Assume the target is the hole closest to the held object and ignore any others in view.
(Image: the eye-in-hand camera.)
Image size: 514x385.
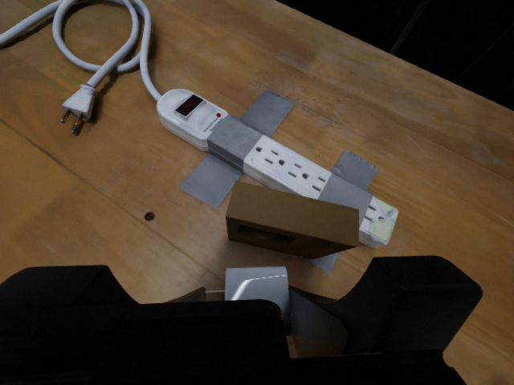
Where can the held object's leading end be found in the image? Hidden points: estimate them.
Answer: [255, 267]
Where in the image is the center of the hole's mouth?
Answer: [265, 235]
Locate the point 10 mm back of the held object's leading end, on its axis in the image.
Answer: [256, 282]
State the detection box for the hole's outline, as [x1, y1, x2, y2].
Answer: [237, 224, 297, 244]
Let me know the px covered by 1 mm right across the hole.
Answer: 1.3
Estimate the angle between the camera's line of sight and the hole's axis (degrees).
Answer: 77
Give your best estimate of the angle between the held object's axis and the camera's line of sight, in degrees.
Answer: 87
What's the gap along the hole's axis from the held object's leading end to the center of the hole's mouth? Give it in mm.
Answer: 23 mm
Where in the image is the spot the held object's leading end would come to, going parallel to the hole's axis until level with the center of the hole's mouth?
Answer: [261, 236]
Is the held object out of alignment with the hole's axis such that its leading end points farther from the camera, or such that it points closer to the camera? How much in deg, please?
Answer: 1° closer
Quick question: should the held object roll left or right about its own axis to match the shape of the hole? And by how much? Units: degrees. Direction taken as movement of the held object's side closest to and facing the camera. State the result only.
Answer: 3° right
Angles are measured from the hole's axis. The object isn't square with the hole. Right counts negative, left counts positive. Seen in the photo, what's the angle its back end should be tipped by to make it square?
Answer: 14°
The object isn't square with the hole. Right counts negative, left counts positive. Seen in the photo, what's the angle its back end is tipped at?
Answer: -14°
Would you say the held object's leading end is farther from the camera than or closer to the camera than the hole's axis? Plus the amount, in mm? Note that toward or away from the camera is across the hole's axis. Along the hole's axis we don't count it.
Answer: Unclear from this view: probably between 0 mm and 14 mm farther. A closer look or another angle would help.
